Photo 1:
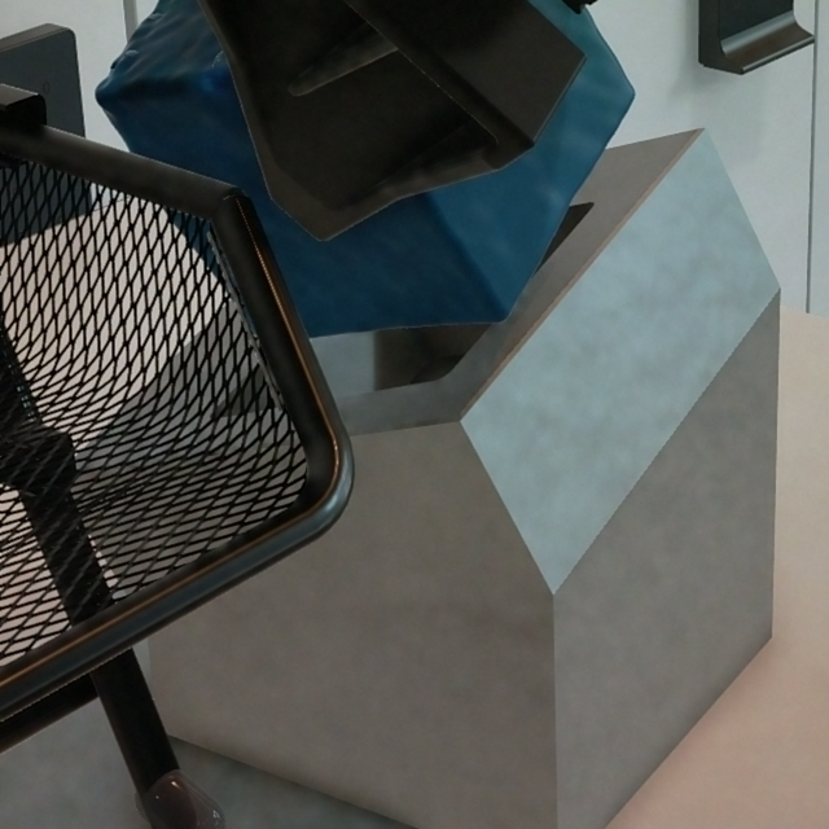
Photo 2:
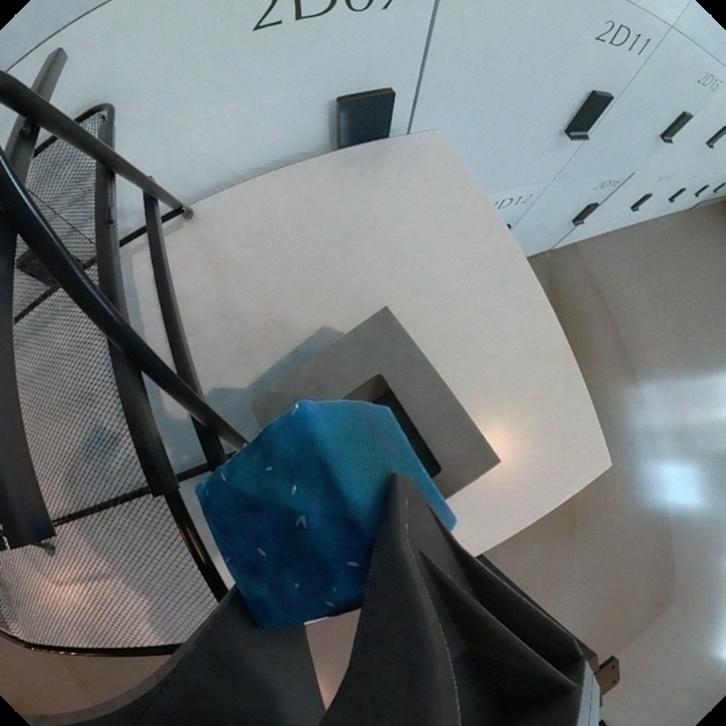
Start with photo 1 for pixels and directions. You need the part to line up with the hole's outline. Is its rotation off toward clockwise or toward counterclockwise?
It's off toward clockwise.
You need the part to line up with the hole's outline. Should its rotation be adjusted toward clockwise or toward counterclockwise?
It should be adjusted toward counterclockwise.
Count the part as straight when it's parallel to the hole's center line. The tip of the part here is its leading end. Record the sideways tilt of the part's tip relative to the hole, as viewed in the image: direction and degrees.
Right, 5°
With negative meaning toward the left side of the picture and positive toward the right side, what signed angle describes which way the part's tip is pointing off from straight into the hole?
+5°
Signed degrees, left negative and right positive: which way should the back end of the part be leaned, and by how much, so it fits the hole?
+5°
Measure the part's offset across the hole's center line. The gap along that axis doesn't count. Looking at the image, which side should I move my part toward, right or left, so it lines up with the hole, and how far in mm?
Left, 15 mm
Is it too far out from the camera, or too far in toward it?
Too far in toward the camera, 17 mm.
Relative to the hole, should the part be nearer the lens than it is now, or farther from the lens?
Farther
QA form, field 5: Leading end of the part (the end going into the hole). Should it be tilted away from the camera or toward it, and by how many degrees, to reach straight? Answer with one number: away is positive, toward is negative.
-13°
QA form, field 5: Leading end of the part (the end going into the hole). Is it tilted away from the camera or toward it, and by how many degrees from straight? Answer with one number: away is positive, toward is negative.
13°
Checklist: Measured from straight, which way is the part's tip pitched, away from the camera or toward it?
The tip is pitched 13° away from the camera.
